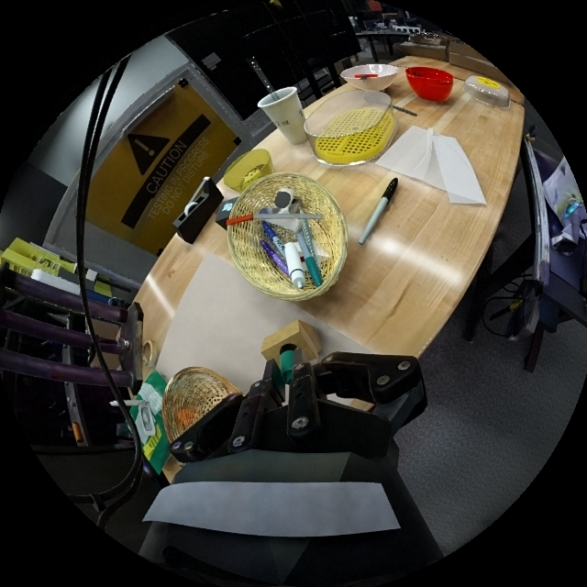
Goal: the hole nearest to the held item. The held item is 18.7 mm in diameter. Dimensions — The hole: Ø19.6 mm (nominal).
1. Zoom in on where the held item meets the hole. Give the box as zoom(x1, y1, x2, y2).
zoom(240, 330, 340, 430)
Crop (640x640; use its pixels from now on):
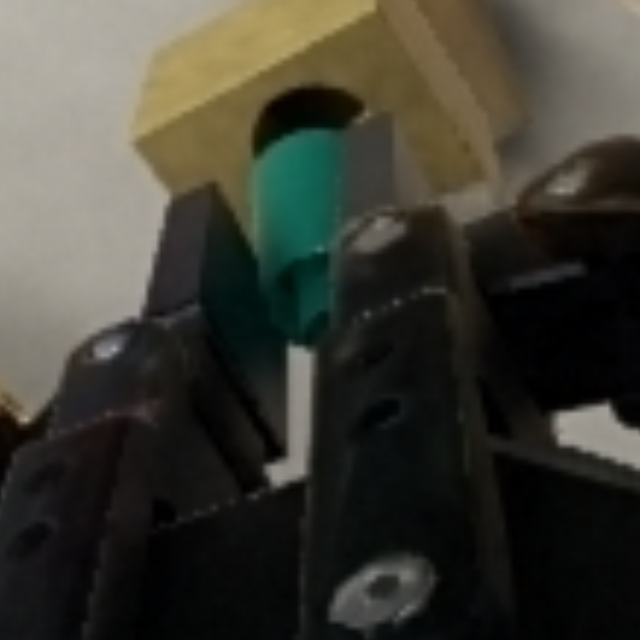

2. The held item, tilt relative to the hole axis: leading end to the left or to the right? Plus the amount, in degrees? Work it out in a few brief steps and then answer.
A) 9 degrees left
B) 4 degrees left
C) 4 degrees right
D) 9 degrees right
Leading end at x=315, y=186
30 mm back along its center line: x=331, y=302
If it were straight, that would be at x=314, y=304
The difference has a component of 16.2 px to the right
At about 8.15 px/mm, that's 16.2 / 8.15 = 2.0 mm
Its rear end leans asin(2.0 / 30) = 4° that way, so its leading end points to the left
So: B
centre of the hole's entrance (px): x=316, y=142
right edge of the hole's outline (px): x=380, y=143
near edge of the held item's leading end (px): x=316, y=128
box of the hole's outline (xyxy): [251, 85, 380, 197]
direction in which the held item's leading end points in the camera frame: [-0.08, -0.19, 0.98]
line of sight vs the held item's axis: 29 degrees
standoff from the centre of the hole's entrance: 13.0 mm
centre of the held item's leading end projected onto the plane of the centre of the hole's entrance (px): x=316, y=145
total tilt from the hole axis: 4 degrees
